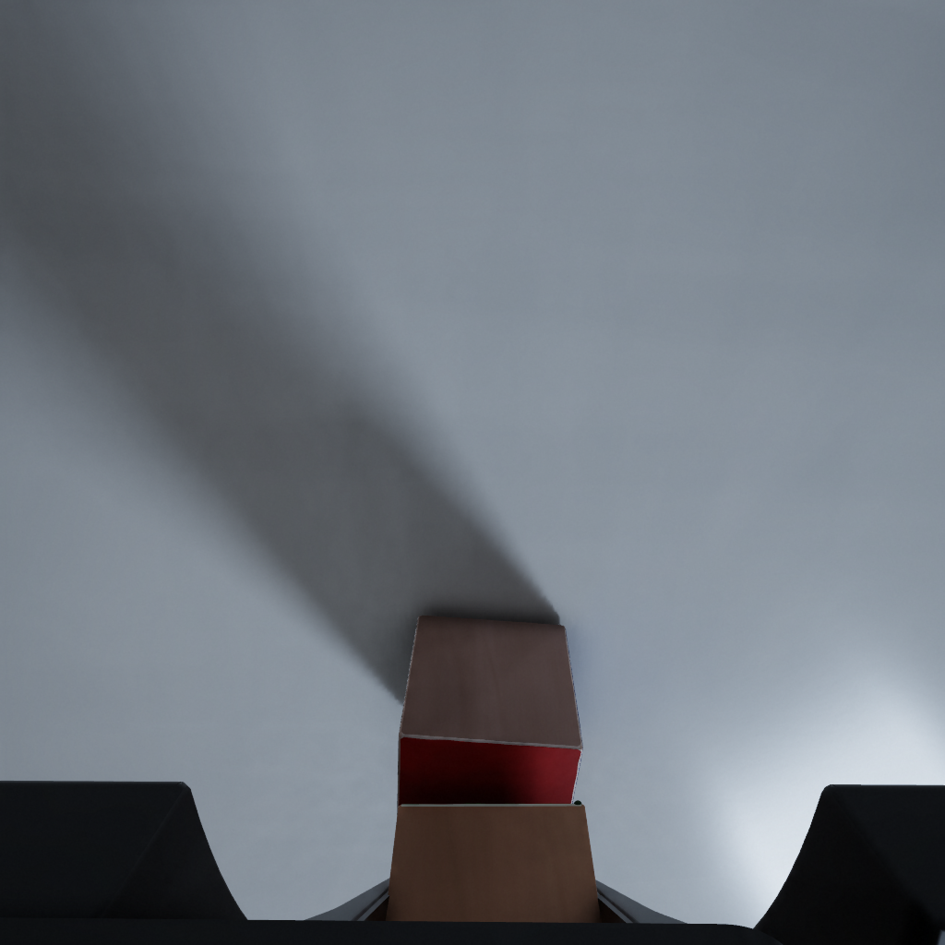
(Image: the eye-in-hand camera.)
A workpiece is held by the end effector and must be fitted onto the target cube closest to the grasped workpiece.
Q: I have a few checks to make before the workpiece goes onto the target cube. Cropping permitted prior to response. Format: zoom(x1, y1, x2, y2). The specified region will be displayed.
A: zoom(310, 605, 650, 945)
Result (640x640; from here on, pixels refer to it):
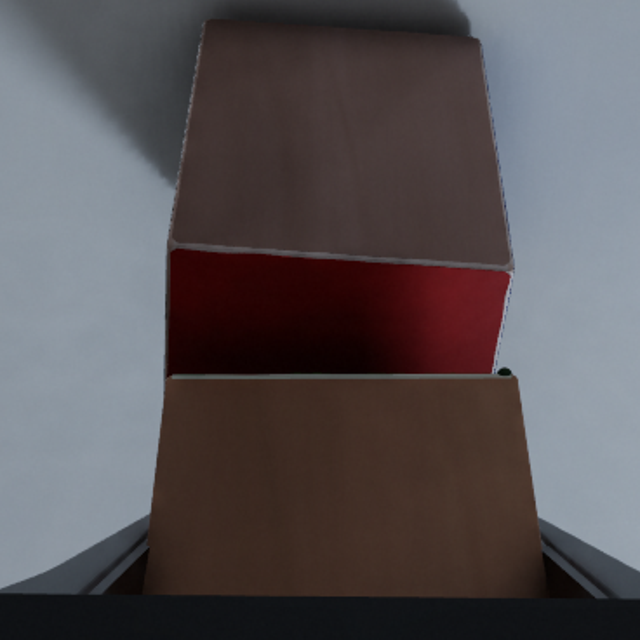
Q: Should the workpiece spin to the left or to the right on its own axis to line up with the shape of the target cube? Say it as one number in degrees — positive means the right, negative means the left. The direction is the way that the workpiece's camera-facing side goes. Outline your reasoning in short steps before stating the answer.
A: Across its leading end, its midline runs from (179, 466) to (507, 466)
Matched to the target cube, that would run from (178, 458) to (506, 473)
So it's rolled about 5° to the left
Answer: +5
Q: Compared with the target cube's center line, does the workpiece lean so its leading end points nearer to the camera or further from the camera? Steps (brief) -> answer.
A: Leading end at (342, 466)
10 mm back along its center line: (344, 556)
If it were straight, that would be at (342, 553)
The difference has a component of 3.6 px further from the camera
At about 5.5 px/mm, that's 3.6 / 5.5 = 0.7 mm
Its back end leans asin(0.7 / 10) = 4° that way, so its leading end points nearer to the camera
Answer: Nearer
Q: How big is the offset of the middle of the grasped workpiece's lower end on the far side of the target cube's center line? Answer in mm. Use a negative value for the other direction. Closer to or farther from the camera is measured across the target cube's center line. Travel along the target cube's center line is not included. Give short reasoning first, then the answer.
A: Leading end at (342, 466), target cube at (328, 374)
Gap along the axis ≈ 7.6 mm
Pushed straight on, it lands at (343, 406)
Its miss has a component of 31.7 px further from the camera
Scale that way ≈ 5.45 px/mm
Offset = 31.7 / 5.45 = 5.8 mm
Answer: +5.8
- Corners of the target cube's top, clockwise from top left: (163, 243), (517, 267), (474, 491), (160, 469)
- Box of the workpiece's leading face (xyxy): [165, 362, 517, 556]
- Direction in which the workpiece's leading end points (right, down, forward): [0.01, -0.50, 0.87]
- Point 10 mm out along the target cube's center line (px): (327, 453)
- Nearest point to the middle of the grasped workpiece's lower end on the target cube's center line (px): (327, 433)
